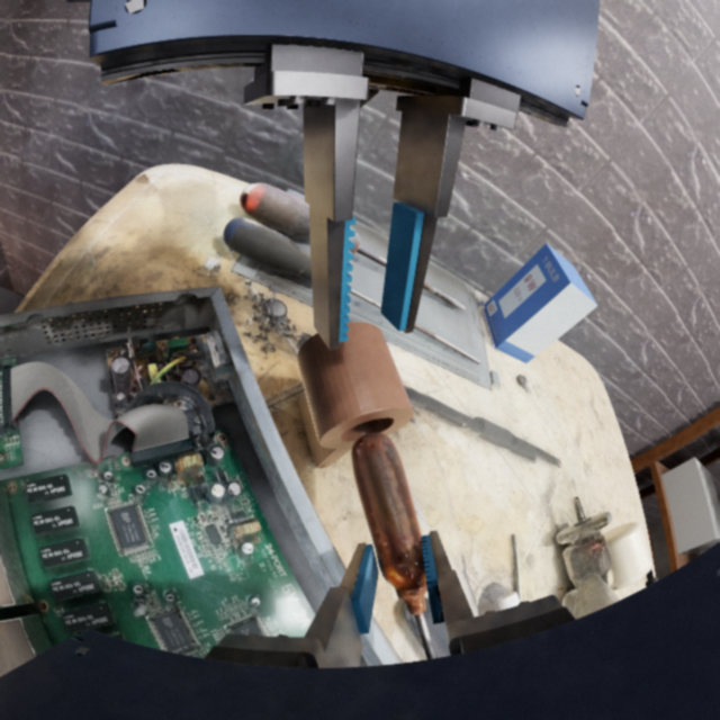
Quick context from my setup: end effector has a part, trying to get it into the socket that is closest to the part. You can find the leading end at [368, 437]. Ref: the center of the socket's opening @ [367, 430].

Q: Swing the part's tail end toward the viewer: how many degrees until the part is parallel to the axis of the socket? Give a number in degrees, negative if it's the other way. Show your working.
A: If it were straight, the part would be seen about 75° from end-on
It's seen about 63° from end-on
Its tail end leans 75 - 63 = 12° toward the viewer, so its leading end points away from the viewer
Final answer: -12

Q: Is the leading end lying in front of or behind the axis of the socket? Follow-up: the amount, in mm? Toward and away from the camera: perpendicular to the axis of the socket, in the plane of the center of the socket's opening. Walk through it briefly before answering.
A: Leading end at [368, 437], socket at [367, 430]
Gap along the axis ≈ 2.4 mm
Pushed straight in, it lands at [367, 433]
Its miss has a component of 2.8 px away from the viewer
Scale that way ≈ 0.54 px/mm
Offset = 2.8 / 0.54 = 5.2 mm
Final answer: behind, 5.2 mm

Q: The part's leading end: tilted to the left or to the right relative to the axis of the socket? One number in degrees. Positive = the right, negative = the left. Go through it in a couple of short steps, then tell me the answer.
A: Leading end at [368, 437]
50 mm back along its center line: [394, 529]
If it were straight, that would be at [399, 529]
The difference has a component of 4.9 px to the left
At about 2.13 px/mm, that's 4.9 / 2.13 = 2.3 mm
Its tail end leans asin(2.3 / 50) = 3° that way, so its leading end points to the right
Final answer: 3

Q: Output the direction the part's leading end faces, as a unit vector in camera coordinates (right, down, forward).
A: [-0.22, -0.74, 0.64]

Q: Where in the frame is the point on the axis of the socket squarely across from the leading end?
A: [368, 434]
